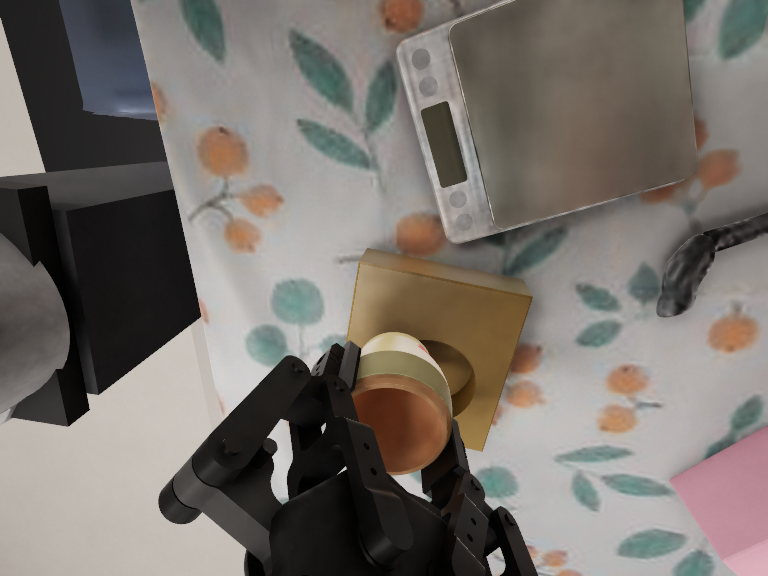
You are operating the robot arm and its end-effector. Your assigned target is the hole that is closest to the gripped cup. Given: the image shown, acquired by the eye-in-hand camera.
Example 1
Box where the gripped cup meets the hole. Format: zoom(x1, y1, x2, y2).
zoom(300, 210, 580, 490)
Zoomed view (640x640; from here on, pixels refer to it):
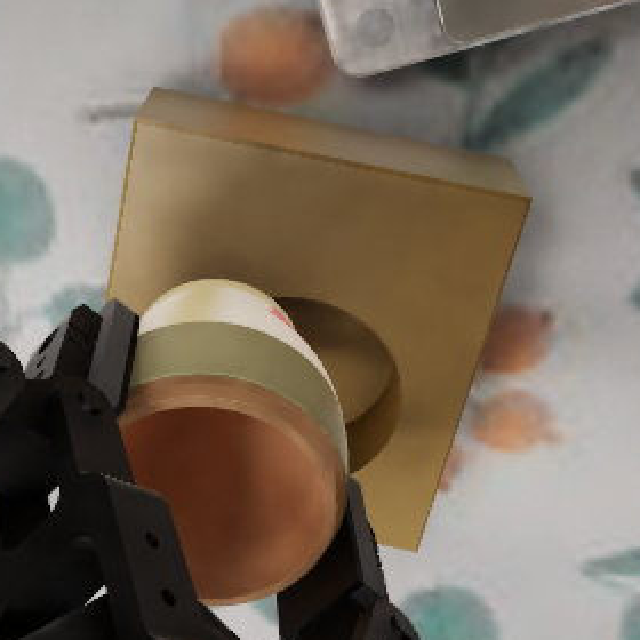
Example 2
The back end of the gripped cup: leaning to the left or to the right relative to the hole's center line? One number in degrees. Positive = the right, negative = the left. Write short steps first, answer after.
Leading end at (216,349)
50 mm back along its center line: (205,487)
If it were straight, that would be at (191,477)
The difference has a component of 14.4 px to the right
At about 5.04 px/mm, that's 14.4 / 5.04 = 2.9 mm
Its back end leans asin(2.9 / 50) = 3° that way, so its leading end points to the left
Answer: 3
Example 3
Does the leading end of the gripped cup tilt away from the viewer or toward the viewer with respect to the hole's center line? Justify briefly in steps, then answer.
Leading end at (216,349)
50 mm back along its center line: (205,487)
If it were straight, that would be at (191,477)
The difference has a component of 9.0 px away from the viewer
At about 4.17 px/mm, that's 9.0 / 4.17 = 2.2 mm
Its back end leans asin(2.2 / 50) = 3° that way, so its leading end points toward the viewer
Answer: Toward
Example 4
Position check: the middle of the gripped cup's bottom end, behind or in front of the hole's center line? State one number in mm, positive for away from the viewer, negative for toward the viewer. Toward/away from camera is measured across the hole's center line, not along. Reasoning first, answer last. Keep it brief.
Leading end at (216,349), hole at (290,395)
Gap along the axis ≈ 5.2 mm
Pushed straight in, it lands at (218,339)
Its miss has a component of 46.4 px toward the viewer
Scale that way ≈ 3.44 px/mm
Offset = 46.4 / 3.44 = 13.5 mm
Answer: -13.5
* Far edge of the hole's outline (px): (278,485)
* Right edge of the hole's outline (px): (400,410)
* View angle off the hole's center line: 32 degrees
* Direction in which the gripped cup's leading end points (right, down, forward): [0.07, -0.38, 0.92]
